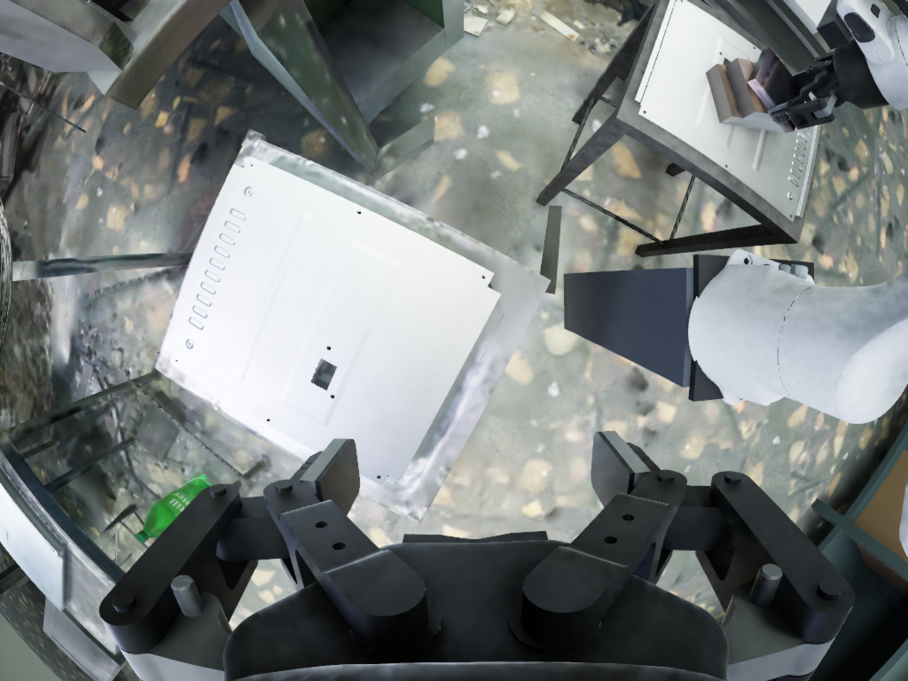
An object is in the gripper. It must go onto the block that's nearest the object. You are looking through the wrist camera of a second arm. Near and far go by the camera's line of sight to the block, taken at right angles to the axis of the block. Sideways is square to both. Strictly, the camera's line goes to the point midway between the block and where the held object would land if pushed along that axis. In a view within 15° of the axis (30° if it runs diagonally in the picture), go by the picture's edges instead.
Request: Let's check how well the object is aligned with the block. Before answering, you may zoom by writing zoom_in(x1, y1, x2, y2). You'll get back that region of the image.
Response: zoom_in(720, 20, 840, 140)
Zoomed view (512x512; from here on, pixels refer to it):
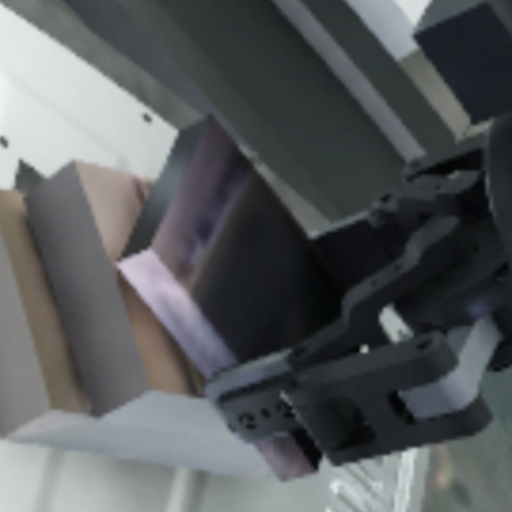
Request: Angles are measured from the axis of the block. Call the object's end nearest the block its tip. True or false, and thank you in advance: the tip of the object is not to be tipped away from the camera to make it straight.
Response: False
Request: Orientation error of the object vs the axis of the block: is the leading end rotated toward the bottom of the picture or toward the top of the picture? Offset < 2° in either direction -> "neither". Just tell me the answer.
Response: up
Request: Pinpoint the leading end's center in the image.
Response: [233, 302]
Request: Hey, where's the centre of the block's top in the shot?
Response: [215, 293]
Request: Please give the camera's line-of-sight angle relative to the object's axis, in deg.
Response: 52
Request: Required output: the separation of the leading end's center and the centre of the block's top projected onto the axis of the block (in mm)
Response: 4.1
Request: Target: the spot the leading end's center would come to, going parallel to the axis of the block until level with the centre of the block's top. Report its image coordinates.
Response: [225, 306]
